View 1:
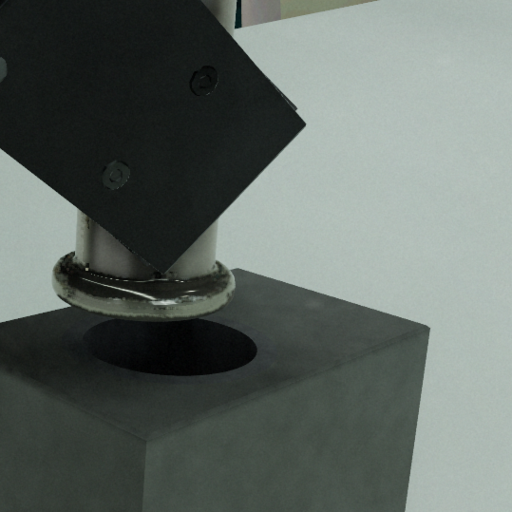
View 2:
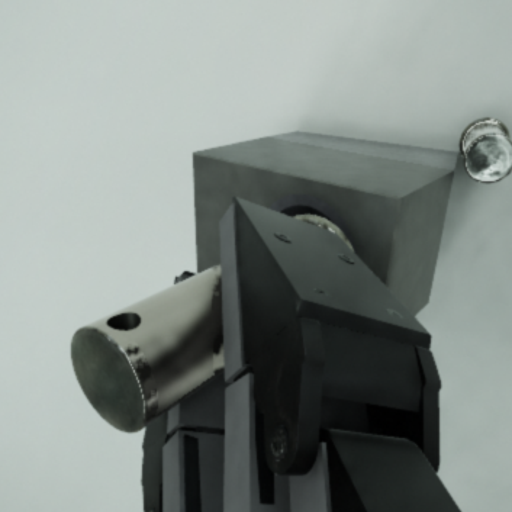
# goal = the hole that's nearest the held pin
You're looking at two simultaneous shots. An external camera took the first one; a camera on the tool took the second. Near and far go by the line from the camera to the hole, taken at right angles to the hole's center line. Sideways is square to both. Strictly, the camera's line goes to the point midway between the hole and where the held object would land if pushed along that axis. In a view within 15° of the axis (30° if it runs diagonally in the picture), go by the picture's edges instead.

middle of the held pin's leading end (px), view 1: (143, 295)
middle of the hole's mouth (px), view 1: (170, 342)
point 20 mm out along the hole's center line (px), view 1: (179, 216)
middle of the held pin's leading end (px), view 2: (315, 262)
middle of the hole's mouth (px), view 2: (305, 251)
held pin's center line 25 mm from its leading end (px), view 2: (254, 296)
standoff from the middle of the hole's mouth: 10.2 mm
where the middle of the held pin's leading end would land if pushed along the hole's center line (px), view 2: (335, 250)
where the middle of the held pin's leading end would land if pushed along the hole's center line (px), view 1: (138, 362)
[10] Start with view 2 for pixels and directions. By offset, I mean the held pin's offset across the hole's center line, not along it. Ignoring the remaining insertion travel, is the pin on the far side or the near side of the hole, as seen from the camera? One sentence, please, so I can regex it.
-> It is on the near side.
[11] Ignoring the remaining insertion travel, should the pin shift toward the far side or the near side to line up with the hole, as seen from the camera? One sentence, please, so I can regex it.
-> It should shift toward the far side.
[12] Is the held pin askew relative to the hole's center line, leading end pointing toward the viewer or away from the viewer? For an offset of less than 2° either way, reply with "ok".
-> ok
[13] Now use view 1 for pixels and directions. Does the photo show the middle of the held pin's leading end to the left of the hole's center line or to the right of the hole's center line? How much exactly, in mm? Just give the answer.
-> 4.5 mm left
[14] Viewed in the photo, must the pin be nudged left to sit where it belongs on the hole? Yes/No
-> No
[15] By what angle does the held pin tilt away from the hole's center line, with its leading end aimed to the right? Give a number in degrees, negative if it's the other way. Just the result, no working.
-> 0
